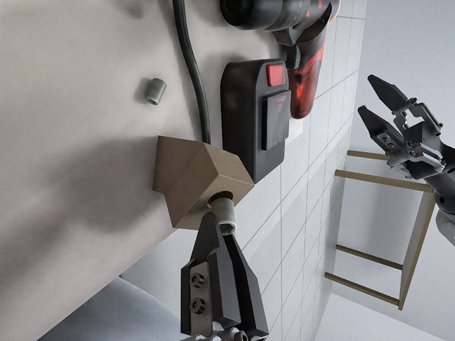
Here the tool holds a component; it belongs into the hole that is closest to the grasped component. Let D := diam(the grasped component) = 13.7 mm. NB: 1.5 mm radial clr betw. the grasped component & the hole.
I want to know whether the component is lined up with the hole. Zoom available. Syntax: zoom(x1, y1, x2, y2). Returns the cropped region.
zoom(160, 150, 260, 250)
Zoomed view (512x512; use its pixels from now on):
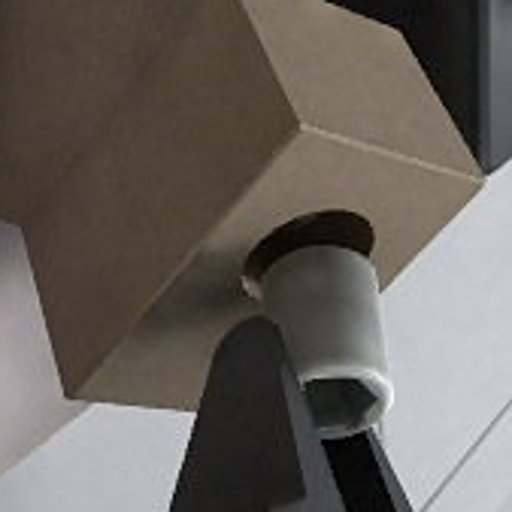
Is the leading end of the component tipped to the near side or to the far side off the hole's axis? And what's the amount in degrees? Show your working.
If it were straight, the component would be seen about 57° from end-on
It's seen about 50° from end-on
Its tail end leans 57 - 50 = 7° to the near side, so its leading end points to the far side
Answer: 7 deg to the far side
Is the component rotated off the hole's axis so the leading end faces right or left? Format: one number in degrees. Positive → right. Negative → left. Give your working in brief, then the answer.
Leading end at (318, 280)
10 mm back along its center line: (325, 348)
If it were straight, that would be at (348, 348)
The difference has a component of 21.1 px left
At about 8.86 px/mm, that's 21.1 / 8.86 = 2.4 mm
Its tail end leans asin(2.4 / 10) = 14° that way, so its leading end points right
Answer: 14
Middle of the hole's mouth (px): (309, 257)
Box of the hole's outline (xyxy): [241, 209, 375, 303]
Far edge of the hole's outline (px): (324, 292)
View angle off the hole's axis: 56 deg
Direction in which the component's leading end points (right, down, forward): [-0.09, -0.67, 0.73]
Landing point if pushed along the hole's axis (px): (312, 265)
